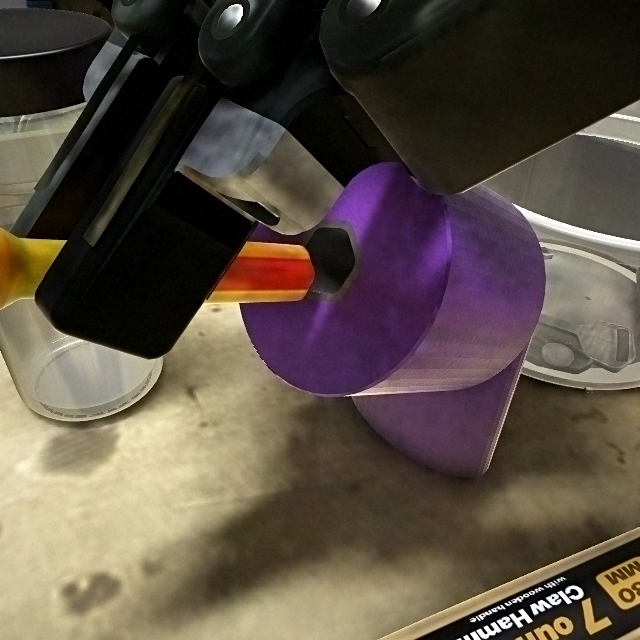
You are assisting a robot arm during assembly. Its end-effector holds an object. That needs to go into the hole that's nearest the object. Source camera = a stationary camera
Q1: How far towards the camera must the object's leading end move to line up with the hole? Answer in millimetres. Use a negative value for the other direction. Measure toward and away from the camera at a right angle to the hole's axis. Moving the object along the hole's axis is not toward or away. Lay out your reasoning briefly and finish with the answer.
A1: Leading end at (296, 272), hole at (326, 260)
Gap along the axis ≈ 3.5 mm
Pushed straight in, it lands at (307, 274)
Its miss has a component of 15.2 px farther from the camera
Scale that way ≈ 3.68 px/mm
Offset = 15.2 / 3.68 = 4.1 mm
So: 4.1
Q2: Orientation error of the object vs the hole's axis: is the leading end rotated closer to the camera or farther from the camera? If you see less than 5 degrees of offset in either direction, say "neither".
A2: neither
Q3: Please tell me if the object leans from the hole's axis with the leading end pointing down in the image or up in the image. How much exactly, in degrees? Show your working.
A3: Leading end at (296, 272)
50 mm back along its center line: (40, 268)
If it were straight, that would be at (48, 224)
The difference has a component of 45.6 px down in the image
At about 7.28 px/mm, that's 45.6 / 7.28 = 6.3 mm
Its tail end leans asin(6.3 / 50) = 7° that way, so its leading end points up in the image
So: Up, 7 degrees
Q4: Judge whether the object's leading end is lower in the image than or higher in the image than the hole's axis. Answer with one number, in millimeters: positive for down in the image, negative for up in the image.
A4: 3.6
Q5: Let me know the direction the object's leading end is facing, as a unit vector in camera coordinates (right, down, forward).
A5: [0.68, -0.05, 0.73]
